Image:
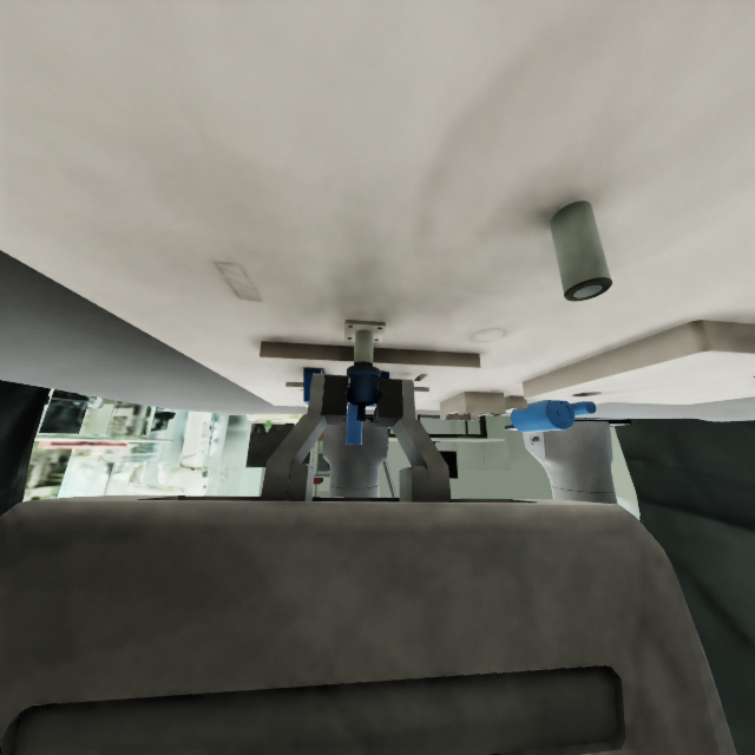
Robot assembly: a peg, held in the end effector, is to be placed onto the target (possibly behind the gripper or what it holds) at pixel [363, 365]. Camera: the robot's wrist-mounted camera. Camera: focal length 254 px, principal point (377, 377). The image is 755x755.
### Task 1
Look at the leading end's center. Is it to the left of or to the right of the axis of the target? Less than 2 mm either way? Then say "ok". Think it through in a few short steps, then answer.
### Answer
Leading end at (363, 369), target at (363, 365)
Gap along the axis ≈ 1.5 mm
Pushed straight on, it lands at (363, 366)
Its miss has a component of 0.4 px to the right
Scale that way ≈ 2.32 px/mm
Offset = 0.4 / 2.32 = 0.2 mm
So: ok
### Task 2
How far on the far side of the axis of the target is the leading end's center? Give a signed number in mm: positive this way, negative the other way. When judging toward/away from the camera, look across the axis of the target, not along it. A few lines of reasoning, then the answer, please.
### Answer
Leading end at (363, 369), target at (363, 365)
Gap along the axis ≈ 1.5 mm
Pushed straight on, it lands at (363, 366)
Its miss has a component of 0.4 px further from the camera
Scale that way ≈ 0.7 px/mm
Offset = 0.4 / 0.7 = 0.6 mm
So: 0.6
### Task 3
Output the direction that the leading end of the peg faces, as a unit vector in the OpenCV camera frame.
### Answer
[0.04, -0.97, 0.23]
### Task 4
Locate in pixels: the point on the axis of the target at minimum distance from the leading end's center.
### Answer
(363, 369)
